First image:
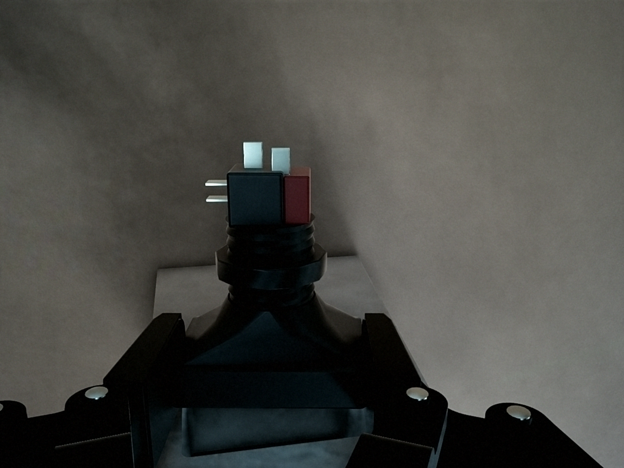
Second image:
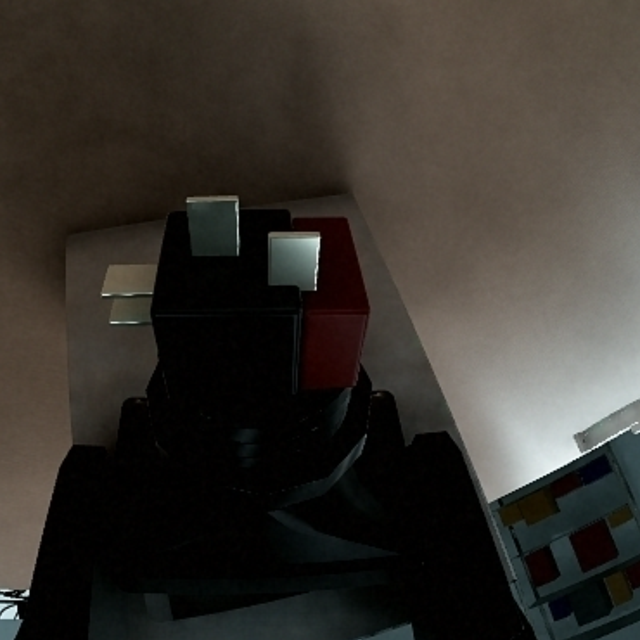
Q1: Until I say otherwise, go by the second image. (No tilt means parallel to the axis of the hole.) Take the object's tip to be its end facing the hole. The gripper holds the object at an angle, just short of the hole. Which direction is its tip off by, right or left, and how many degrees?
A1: Right, 2 degrees
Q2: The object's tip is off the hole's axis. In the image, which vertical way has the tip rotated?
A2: Down
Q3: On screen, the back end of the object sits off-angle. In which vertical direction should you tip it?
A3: Down
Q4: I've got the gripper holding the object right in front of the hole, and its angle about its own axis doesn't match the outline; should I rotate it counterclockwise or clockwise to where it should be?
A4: Rotate it 11° counterclockwise.
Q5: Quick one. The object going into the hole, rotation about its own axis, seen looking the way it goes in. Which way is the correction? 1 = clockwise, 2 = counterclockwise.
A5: 2
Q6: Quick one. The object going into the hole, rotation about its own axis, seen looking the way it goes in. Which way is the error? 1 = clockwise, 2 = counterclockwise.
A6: 1
